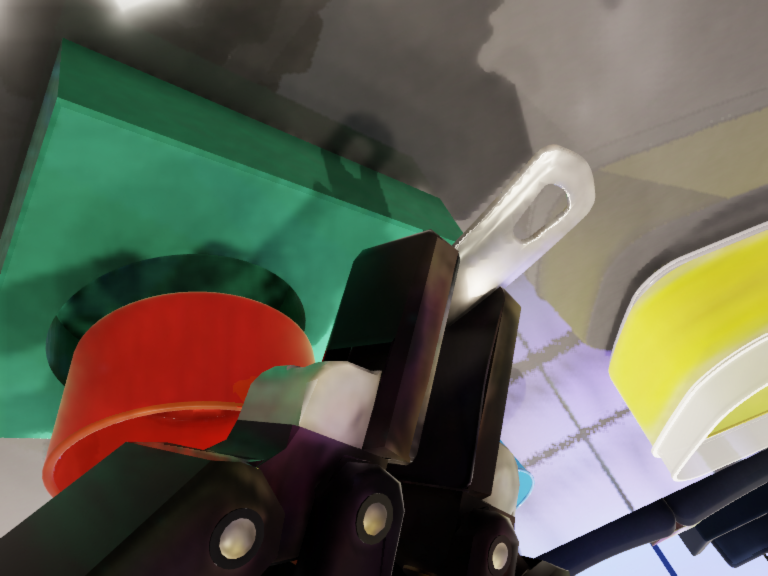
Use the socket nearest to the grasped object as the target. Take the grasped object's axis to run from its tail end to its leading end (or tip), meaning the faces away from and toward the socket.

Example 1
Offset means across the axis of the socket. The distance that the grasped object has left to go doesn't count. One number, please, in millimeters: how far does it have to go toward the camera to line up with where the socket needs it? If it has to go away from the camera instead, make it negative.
+3.0 mm

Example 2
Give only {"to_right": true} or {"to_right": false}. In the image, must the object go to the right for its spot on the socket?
{"to_right": false}

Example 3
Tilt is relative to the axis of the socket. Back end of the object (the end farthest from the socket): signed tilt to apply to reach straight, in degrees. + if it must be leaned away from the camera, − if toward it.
-2°

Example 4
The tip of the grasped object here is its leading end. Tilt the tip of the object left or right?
Left

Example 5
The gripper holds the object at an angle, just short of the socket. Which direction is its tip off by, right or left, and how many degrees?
Right, 8 degrees

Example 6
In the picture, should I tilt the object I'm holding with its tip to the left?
Yes
